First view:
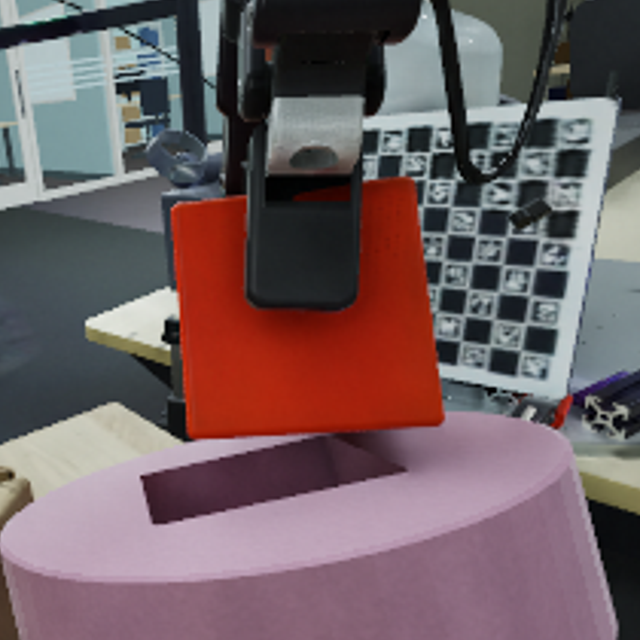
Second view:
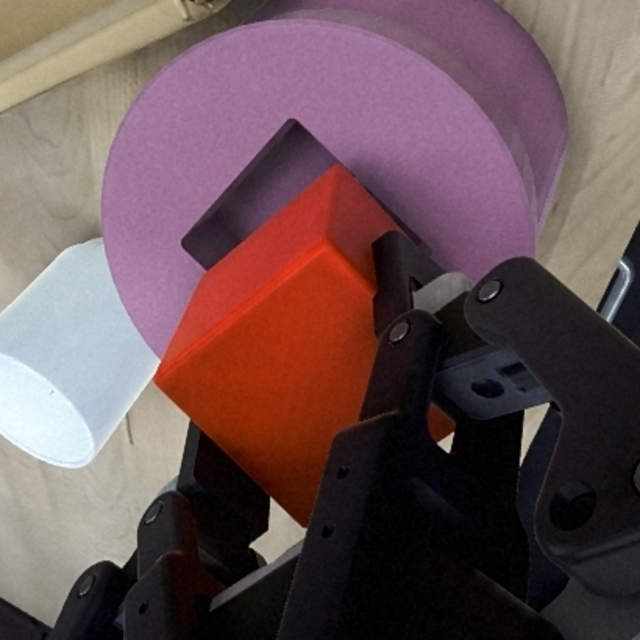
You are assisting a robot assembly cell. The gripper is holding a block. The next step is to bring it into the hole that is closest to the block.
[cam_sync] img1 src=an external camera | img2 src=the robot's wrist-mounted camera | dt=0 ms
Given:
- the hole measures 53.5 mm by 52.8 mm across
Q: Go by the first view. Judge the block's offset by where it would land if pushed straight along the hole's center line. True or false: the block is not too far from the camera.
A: False
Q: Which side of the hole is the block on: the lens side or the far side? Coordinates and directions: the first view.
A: the far side
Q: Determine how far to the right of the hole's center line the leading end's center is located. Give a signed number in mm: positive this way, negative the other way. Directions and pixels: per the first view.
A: +12.5
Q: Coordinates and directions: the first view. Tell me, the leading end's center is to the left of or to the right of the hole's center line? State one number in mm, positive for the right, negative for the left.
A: +12.5
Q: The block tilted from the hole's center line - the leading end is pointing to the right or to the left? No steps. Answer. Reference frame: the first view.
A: Left
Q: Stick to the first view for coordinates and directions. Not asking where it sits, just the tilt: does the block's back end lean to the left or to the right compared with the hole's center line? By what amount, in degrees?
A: 8° right
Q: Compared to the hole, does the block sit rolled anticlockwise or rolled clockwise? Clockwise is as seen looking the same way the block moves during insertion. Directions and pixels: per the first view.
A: Clockwise
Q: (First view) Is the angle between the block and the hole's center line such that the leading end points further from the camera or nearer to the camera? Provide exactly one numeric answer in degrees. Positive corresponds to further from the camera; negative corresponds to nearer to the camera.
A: -8
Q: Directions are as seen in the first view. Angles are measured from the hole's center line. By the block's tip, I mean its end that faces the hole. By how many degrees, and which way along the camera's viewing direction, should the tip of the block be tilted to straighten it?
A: 8° away from the camera
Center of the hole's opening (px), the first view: x=252, y=473
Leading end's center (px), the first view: x=296, y=429
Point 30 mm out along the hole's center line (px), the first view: x=223, y=352
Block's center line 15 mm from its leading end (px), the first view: x=290, y=368
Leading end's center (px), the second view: x=331, y=287
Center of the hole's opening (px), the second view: x=300, y=247
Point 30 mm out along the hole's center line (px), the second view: x=266, y=290
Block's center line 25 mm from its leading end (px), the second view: x=324, y=331
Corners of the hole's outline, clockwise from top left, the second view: x=291, y=115, x=435, y=251, x=308, y=368, x=177, y=243
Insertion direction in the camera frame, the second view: [0.29, -0.29, 0.91]
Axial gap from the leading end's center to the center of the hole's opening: 7.6 mm
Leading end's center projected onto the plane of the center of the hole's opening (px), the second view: x=337, y=276
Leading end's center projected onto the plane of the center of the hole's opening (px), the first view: x=304, y=460
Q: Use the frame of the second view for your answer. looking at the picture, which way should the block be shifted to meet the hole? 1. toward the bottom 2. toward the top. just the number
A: 2
